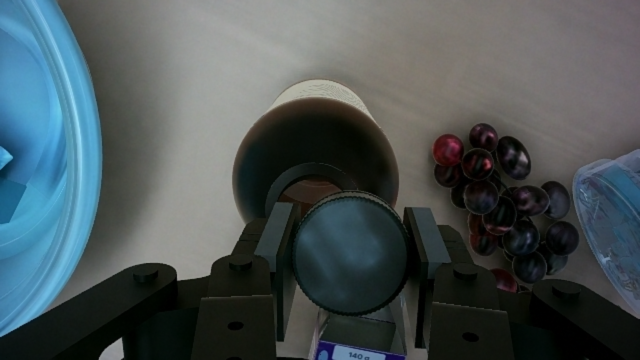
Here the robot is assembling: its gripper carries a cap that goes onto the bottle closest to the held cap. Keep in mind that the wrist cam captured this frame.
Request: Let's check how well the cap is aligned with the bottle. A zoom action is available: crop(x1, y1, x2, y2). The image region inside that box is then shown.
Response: crop(210, 60, 510, 360)
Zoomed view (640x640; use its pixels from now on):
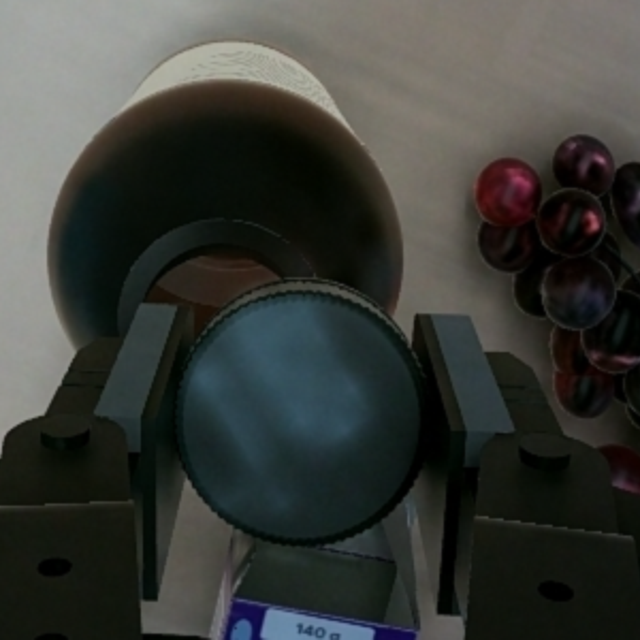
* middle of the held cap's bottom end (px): (301, 396)
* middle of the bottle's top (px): (221, 321)
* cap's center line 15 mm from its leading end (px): (301, 417)
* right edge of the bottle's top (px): (326, 317)
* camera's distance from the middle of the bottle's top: 18.3 cm
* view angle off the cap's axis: 9.1°
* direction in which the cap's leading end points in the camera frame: [0.06, -0.04, 1.00]
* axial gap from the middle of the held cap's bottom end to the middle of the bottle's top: 30.9 mm
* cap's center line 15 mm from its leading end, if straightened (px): (307, 443)
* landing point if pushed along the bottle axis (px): (291, 323)

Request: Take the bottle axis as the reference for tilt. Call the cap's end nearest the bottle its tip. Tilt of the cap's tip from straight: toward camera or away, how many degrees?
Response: Away, 12.3°

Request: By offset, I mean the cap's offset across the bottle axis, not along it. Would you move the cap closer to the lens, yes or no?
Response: Yes

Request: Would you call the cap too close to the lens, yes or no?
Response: No

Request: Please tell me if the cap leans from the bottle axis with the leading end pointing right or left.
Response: right
